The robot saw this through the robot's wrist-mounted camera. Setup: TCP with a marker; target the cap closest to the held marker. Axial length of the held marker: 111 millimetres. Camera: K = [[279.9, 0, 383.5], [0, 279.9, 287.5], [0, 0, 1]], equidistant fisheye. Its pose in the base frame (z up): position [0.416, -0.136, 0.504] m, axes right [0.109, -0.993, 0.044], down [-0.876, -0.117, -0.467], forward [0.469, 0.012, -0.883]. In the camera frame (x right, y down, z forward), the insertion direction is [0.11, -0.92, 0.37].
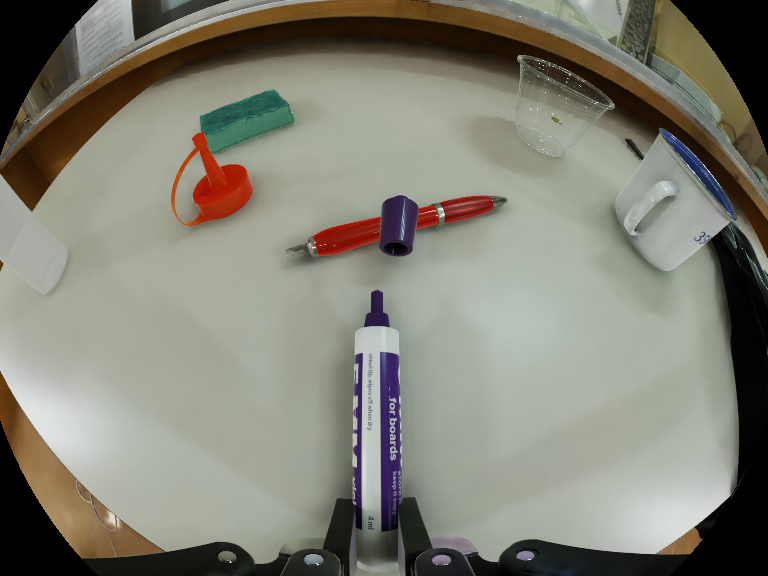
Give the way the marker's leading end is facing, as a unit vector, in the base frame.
[0.99, 0.12, 0.01]

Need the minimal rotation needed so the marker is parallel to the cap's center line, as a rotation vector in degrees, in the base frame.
[1, -6, -7]

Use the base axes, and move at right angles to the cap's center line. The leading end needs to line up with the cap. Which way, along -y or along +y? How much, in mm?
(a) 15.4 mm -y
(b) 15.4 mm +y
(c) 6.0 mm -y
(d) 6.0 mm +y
c

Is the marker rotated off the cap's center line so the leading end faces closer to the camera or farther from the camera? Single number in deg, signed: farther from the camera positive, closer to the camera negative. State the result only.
+6

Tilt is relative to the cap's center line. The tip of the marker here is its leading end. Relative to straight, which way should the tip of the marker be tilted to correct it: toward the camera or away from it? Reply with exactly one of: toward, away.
toward

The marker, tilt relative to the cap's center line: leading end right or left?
Left

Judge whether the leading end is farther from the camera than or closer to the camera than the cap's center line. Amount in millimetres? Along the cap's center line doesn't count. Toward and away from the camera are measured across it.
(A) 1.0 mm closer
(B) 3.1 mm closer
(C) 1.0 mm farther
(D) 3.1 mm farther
B

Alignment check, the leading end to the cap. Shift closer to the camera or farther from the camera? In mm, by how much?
Farther, 3.1 mm

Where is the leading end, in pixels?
[377, 289]

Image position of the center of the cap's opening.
[395, 248]

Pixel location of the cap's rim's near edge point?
[396, 242]

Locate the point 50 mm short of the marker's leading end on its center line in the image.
[377, 413]

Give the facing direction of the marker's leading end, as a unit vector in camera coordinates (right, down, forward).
[-0.01, -0.89, 0.46]

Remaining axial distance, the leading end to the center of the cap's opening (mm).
22.0 mm

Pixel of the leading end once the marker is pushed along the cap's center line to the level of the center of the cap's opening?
[383, 243]
